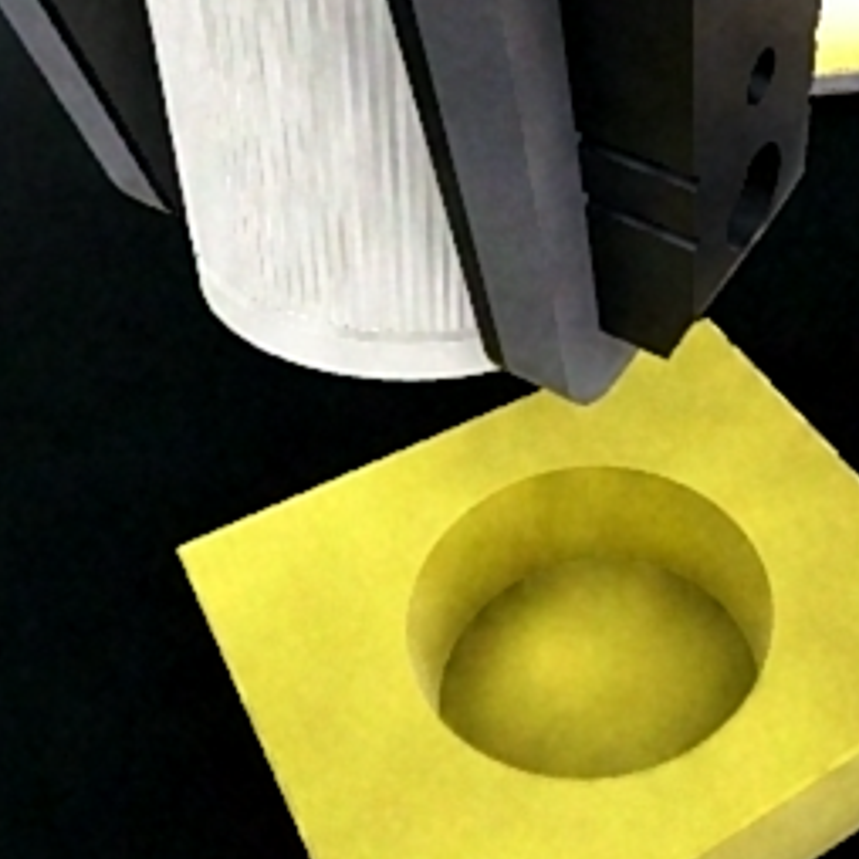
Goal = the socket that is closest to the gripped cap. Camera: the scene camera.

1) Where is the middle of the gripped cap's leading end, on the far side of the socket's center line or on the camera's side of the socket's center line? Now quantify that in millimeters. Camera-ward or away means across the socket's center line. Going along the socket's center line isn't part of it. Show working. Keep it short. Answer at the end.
Bottom at (407, 271), socket at (591, 606)
Gap along the axis ≈ 22.4 mm
Pushed straight in, it lands at (454, 459)
Its miss has a component of 169.3 px away from the camera
Scale that way ≈ 8.89 px/mm
Offset = 169.3 / 8.89 = 19.0 mm
Answer: 19.0 mm to the far side
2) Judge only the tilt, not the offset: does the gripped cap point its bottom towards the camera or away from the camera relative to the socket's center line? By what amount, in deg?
9° towards
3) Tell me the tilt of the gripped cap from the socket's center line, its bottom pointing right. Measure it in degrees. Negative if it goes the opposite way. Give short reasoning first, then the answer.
Bottom at (407, 271)
10 mm back along its center line: (401, 145)
If it were straight, that would be at (378, 157)
The difference has a component of 24.5 px right
At about 14.66 px/mm, that's 24.5 / 14.66 = 1.7 mm
Its tail end leans asin(1.7 / 10) = 10° that way, so its bottom points left
Answer: -10
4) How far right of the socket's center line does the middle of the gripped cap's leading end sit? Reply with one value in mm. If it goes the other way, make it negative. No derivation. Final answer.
-9.5
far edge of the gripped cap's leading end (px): (393, 186)
